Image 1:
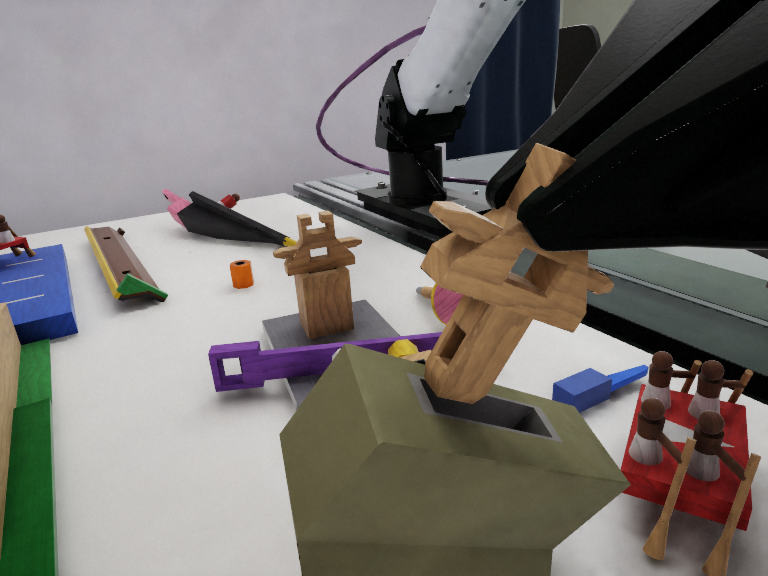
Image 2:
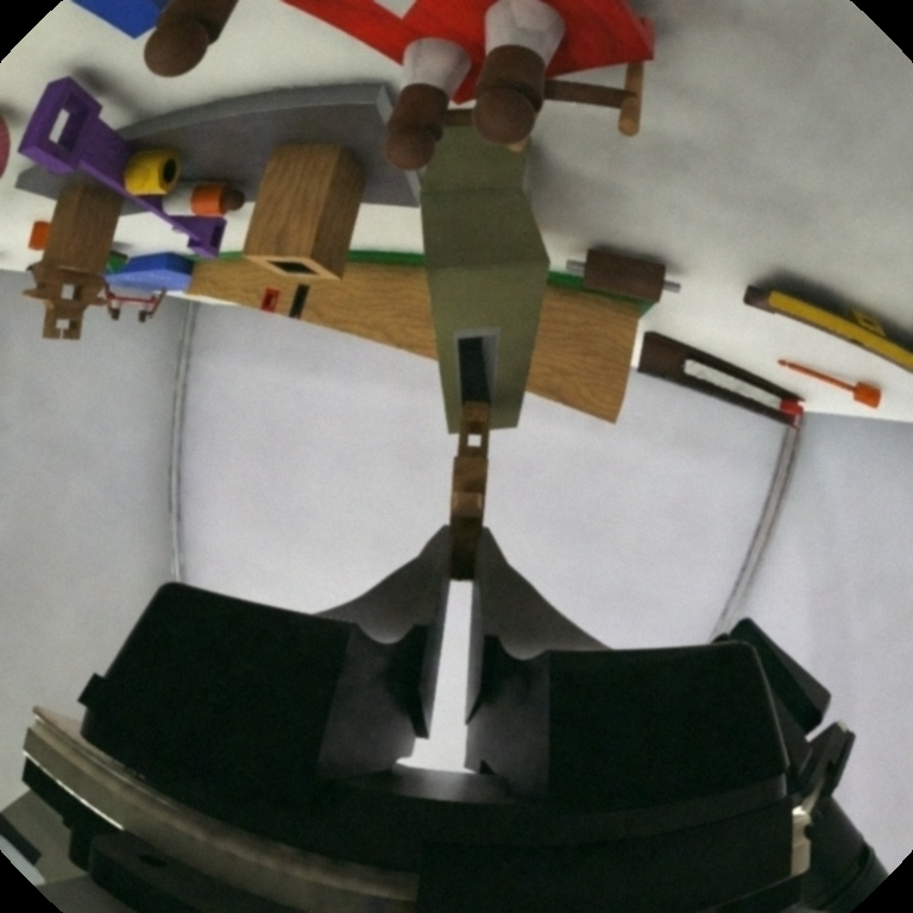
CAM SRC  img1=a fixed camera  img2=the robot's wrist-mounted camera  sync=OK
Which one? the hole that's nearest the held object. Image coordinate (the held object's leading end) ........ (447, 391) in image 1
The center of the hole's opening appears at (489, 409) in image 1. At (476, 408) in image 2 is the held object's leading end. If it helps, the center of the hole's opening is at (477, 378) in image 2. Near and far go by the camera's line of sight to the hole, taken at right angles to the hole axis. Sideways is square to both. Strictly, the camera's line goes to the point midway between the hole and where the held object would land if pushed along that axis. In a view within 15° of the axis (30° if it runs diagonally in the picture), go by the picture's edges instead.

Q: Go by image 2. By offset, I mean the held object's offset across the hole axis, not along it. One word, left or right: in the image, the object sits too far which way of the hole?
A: left
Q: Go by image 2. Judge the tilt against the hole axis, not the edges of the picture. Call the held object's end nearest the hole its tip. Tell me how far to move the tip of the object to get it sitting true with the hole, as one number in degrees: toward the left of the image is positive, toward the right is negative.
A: 11°
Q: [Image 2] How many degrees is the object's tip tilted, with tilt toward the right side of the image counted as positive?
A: 11°
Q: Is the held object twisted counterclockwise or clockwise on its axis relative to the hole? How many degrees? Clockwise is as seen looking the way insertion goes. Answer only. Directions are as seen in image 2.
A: clockwise, 1°
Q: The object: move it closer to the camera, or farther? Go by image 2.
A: Closer
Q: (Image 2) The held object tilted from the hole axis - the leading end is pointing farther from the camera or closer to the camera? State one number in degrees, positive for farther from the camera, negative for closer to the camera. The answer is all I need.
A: -1
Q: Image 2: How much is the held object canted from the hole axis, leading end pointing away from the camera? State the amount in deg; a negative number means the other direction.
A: -1
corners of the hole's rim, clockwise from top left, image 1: (419, 378), (533, 407), (553, 437), (434, 412)
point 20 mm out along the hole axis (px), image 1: (539, 357)
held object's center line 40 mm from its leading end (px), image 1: (531, 249)
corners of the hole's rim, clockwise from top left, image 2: (457, 338), (496, 335), (491, 408), (462, 411)
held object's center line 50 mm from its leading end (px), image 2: (464, 548)
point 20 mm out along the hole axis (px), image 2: (484, 433)
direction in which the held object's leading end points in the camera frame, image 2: [0.09, -0.94, 0.32]
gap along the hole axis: 0.2 cm
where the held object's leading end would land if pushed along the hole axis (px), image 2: (476, 403)
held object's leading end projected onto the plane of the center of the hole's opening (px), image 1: (442, 397)
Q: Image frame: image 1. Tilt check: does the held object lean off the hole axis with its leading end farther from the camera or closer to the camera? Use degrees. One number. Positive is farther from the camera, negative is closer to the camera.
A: -5
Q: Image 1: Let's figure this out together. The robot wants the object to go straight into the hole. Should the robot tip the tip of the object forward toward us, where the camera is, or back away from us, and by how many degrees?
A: Back away from us, 5 degrees.
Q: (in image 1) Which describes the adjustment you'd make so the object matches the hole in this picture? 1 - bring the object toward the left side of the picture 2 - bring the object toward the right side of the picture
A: 2
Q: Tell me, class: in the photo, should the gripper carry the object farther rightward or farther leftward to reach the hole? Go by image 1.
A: It should carry it farther rightward.
